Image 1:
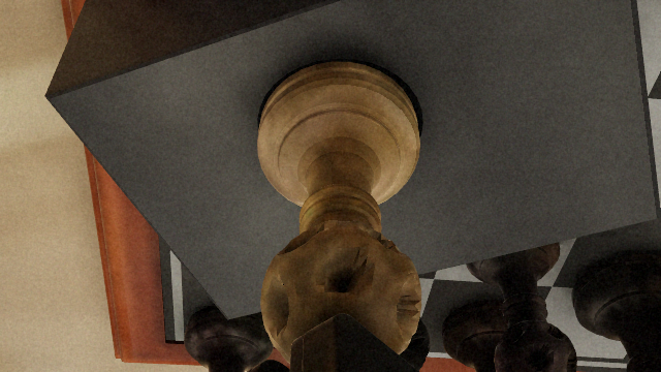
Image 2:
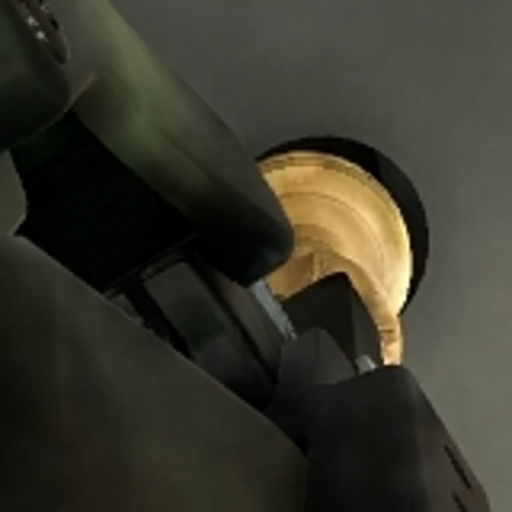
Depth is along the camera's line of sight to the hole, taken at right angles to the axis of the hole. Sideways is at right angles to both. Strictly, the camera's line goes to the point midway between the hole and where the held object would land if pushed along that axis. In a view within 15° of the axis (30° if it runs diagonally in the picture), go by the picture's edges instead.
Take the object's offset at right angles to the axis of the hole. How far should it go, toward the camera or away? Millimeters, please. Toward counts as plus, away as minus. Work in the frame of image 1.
-3 mm
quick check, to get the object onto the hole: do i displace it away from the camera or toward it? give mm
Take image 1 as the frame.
away from the camera, 3 mm
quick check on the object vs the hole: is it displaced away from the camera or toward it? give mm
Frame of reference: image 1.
toward the camera, 3 mm
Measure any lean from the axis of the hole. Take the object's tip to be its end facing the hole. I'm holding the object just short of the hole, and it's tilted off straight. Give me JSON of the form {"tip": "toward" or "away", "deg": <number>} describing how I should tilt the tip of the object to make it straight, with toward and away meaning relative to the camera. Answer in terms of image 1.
{"tip": "toward", "deg": 8.4}
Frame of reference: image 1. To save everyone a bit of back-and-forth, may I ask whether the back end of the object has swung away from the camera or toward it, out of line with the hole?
Toward
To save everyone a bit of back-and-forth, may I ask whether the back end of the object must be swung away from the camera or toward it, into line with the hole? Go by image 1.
Away
